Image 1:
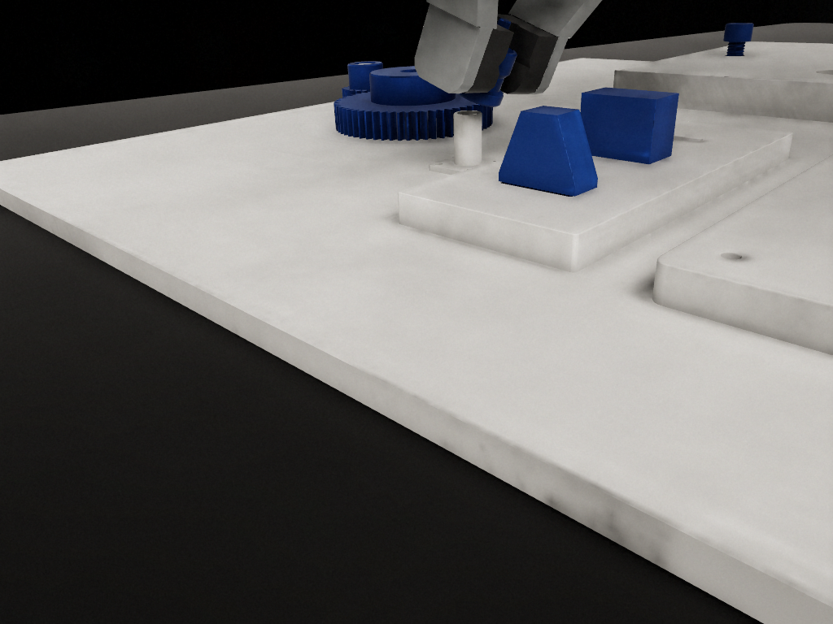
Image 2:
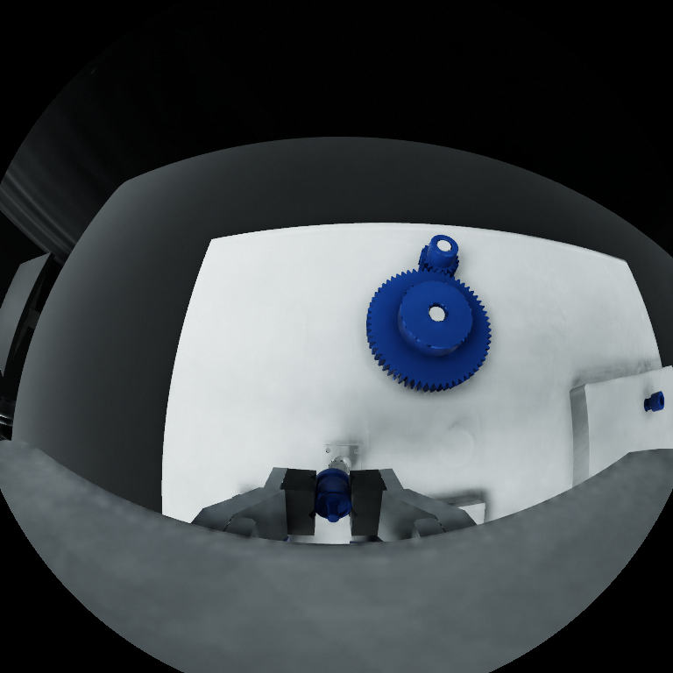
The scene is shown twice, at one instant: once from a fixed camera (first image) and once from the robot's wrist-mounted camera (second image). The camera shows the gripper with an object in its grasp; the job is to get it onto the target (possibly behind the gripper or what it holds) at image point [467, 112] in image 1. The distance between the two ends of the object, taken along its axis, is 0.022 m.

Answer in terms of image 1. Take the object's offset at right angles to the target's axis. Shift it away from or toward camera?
Away
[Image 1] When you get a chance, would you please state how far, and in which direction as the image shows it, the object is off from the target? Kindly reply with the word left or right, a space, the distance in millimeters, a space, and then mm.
right 3 mm
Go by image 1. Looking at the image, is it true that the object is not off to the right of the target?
No
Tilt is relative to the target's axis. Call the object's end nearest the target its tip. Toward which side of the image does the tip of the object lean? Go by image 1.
Left
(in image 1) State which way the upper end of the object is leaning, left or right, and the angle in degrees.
Right, 20 degrees
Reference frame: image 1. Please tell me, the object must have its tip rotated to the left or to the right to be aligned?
To the right.
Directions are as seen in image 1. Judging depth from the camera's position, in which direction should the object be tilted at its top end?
Away from the camera's position
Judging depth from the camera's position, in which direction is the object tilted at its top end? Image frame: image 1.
Toward the camera's position
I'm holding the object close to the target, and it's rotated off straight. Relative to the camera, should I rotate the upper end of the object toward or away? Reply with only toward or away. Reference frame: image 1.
away
